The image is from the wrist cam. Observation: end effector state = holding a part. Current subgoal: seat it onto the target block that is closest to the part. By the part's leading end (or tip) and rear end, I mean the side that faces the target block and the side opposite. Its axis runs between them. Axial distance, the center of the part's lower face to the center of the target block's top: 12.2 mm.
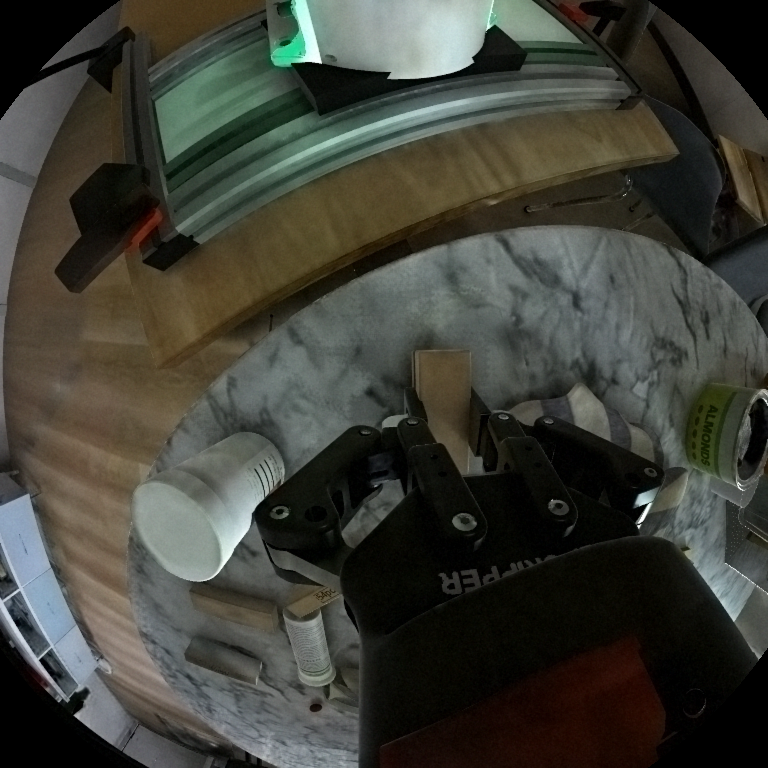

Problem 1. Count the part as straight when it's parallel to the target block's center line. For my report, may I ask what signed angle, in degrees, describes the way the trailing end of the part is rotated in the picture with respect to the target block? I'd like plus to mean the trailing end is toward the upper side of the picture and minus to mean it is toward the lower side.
-3°
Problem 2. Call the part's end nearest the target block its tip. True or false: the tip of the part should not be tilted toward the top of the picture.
True
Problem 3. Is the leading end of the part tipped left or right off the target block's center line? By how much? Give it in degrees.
left, 2°
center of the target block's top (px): [437, 417]
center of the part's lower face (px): [439, 422]
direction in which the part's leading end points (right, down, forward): [-0.03, -0.15, 0.99]
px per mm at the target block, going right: 1.8
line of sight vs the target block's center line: 14°
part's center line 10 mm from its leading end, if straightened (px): [443, 426]
